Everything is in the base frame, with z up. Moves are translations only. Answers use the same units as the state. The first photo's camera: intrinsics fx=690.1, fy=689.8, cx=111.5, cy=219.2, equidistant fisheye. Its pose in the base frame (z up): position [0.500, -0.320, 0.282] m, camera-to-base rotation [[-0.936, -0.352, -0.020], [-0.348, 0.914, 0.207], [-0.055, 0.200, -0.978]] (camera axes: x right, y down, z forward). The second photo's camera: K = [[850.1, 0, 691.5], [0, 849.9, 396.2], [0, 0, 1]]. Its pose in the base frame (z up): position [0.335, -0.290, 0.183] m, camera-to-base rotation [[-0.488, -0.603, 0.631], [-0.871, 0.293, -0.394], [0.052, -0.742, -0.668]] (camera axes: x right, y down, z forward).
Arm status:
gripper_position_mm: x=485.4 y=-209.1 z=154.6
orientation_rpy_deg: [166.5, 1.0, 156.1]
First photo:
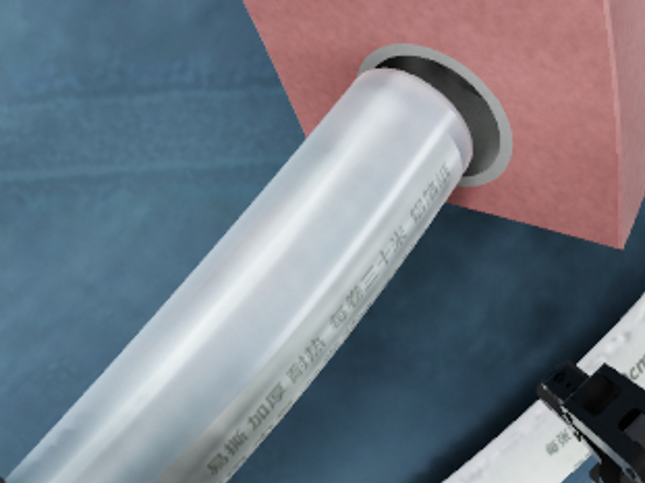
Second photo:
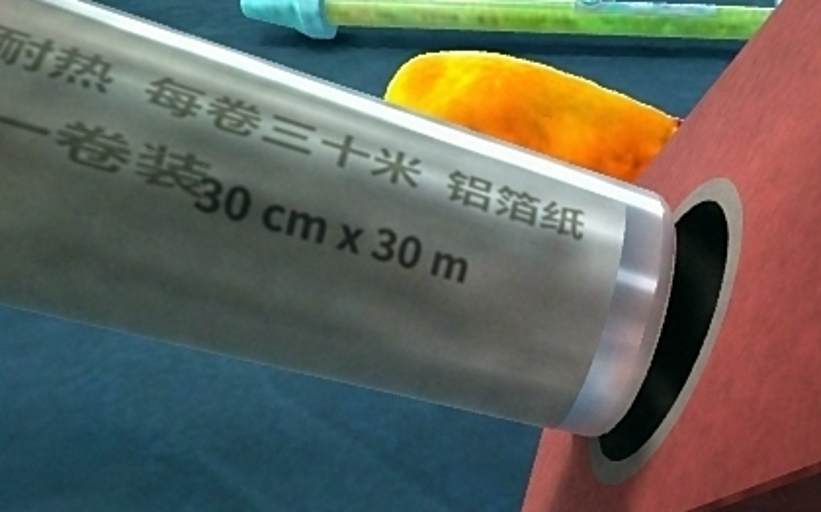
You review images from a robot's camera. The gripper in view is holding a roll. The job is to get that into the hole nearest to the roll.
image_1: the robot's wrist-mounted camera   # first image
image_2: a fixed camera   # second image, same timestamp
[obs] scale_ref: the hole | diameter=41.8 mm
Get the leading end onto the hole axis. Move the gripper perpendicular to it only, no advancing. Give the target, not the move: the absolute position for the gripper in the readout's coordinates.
x=482.1 y=-208.5 z=156.4
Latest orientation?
[166.5, 1.0, 156.1]
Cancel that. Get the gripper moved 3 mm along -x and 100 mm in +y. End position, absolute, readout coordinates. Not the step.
x=482.4 y=-109.1 z=154.6
